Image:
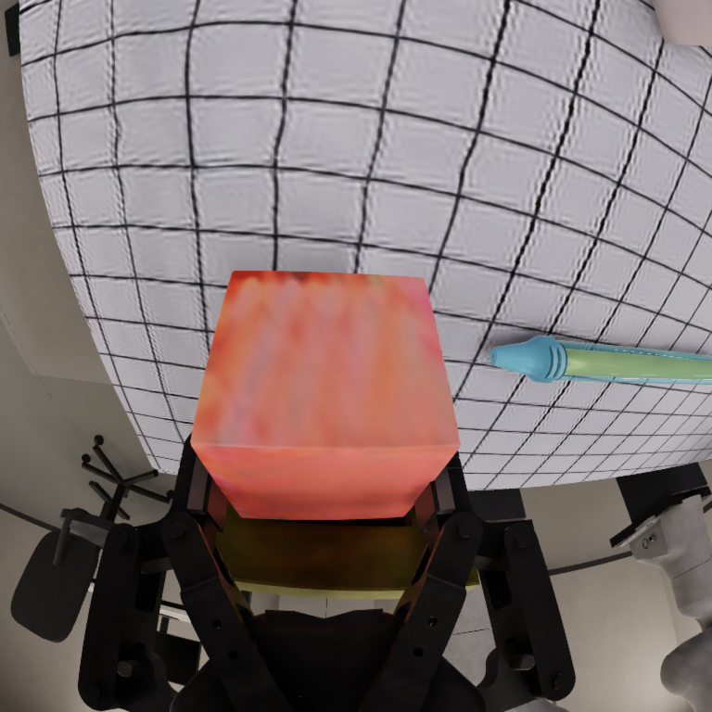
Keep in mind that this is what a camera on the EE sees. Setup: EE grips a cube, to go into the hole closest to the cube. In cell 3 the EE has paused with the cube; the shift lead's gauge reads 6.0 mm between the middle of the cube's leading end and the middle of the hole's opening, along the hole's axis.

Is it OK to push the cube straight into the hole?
Not yet. Tilt the cube's back end 7° away from the camera, pivoting on its leading end. Turn it 4° clockwise, as seen from its back end. Move the cube 5.3 mm right. Then slide it straight in.
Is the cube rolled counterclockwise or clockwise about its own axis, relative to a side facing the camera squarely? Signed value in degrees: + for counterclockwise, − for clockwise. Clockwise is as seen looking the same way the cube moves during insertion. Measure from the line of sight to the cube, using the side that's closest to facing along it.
2
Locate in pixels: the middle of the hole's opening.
[331, 454]
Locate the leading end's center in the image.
[319, 446]
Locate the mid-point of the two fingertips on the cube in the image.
[320, 430]
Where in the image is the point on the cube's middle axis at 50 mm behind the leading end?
[322, 381]
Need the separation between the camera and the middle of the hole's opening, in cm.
17.3 cm
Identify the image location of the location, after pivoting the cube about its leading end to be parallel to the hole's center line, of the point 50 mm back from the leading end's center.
[320, 368]
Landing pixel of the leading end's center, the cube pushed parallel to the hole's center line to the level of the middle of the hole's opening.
[319, 453]
